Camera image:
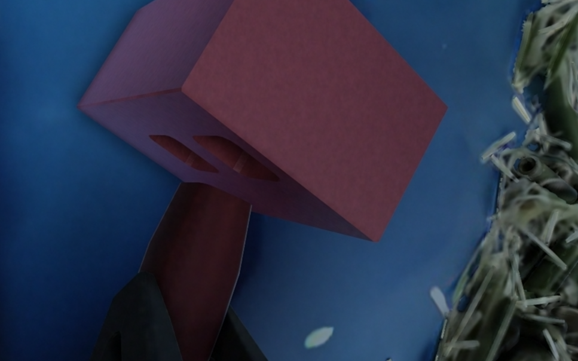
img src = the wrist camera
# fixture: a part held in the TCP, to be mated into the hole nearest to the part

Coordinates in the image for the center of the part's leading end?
(215, 193)
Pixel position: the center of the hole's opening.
(235, 158)
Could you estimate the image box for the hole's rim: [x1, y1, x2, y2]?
[187, 135, 287, 183]
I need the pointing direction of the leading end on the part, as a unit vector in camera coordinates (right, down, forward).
[0.33, -0.93, 0.14]
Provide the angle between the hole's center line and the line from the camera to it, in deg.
76 deg
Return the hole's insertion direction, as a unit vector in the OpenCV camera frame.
[0.50, -0.86, 0.14]
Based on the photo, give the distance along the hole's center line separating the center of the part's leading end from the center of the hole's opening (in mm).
11.3 mm
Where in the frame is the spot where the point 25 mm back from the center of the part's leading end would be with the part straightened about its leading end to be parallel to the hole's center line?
(166, 279)
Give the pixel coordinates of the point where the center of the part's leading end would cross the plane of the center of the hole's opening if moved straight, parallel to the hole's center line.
(236, 156)
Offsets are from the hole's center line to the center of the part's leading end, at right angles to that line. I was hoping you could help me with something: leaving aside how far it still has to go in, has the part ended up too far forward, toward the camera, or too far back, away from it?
forward
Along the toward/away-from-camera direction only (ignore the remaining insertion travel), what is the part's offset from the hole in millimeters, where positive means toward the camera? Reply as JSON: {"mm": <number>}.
{"mm": 2.4}
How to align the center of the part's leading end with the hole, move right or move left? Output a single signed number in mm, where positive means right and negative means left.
-0.1
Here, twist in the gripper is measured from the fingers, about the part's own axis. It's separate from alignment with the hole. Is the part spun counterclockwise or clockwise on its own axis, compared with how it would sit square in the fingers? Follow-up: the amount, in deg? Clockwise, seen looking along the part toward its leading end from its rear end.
counterclockwise, 1 deg
